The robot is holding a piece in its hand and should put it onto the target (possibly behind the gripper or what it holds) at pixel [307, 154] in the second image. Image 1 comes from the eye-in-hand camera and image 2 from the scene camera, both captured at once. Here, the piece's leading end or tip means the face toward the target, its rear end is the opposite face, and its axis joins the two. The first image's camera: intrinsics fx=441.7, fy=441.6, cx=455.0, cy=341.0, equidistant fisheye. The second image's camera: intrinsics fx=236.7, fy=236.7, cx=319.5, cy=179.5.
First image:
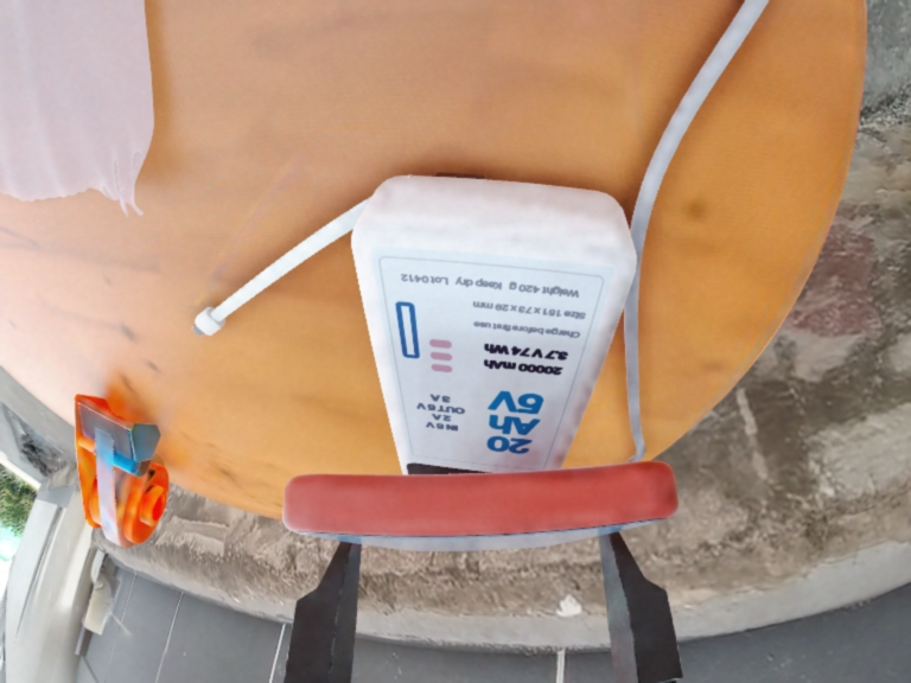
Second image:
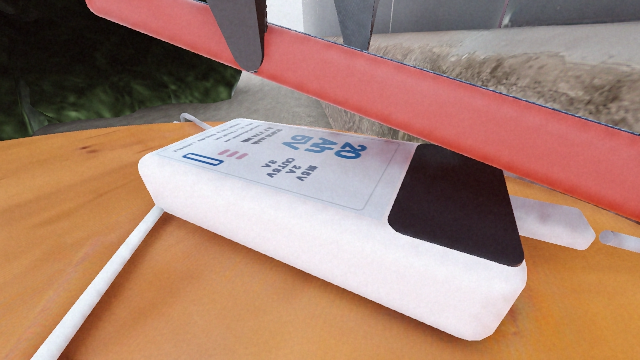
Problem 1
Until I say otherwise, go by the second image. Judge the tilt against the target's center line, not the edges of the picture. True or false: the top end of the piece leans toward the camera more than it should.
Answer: False
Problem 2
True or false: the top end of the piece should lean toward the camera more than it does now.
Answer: True
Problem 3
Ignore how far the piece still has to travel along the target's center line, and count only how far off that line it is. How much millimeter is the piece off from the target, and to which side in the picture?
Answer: 21.3 mm to the right
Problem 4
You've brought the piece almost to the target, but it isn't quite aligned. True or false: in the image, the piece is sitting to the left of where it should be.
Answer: False
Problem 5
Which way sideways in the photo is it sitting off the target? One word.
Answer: right
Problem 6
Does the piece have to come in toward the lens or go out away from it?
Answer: out
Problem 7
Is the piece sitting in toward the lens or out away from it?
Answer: in
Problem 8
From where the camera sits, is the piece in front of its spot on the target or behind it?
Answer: in front
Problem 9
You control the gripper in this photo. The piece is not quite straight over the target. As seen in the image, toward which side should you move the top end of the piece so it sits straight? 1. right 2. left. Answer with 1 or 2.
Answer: 2
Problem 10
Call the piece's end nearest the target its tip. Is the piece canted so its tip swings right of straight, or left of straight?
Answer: Left
